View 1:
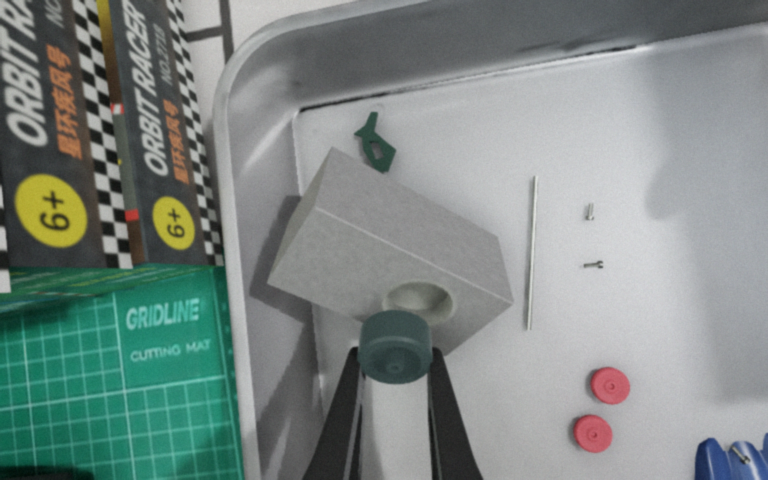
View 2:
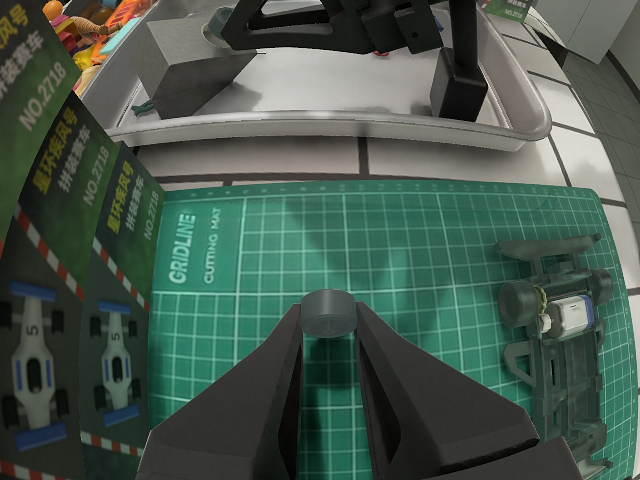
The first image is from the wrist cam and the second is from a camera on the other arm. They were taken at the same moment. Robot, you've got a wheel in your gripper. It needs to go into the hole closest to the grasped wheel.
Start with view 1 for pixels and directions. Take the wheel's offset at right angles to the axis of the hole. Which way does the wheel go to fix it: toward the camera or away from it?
Toward the camera, 1.4 mm.

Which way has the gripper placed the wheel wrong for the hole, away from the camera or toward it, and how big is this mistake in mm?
Away from the camera, 1.4 mm.

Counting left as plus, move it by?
-6.6 mm

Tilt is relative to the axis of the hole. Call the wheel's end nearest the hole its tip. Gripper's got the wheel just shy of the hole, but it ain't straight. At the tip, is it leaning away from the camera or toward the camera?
Away

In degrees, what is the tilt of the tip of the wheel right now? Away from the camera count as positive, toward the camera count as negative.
+4°

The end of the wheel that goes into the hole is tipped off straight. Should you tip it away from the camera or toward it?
toward
